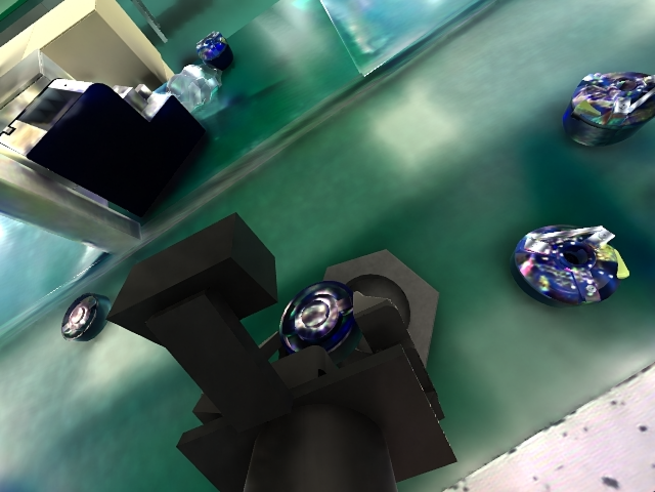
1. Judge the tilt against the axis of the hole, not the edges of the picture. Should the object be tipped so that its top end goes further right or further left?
right

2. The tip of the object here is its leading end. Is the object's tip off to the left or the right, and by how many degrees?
The right, 8°

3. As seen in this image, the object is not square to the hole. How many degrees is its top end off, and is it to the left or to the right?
8 degrees, to the left

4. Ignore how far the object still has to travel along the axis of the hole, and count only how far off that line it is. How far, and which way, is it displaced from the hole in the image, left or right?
31 mm left

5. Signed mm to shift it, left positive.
-31 mm

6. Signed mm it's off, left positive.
31 mm

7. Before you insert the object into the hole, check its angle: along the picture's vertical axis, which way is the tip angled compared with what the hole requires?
Down

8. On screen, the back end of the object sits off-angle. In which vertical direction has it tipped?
Up

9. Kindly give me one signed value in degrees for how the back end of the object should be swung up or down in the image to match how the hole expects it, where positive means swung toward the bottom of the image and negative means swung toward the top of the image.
+21°

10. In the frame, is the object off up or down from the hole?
down
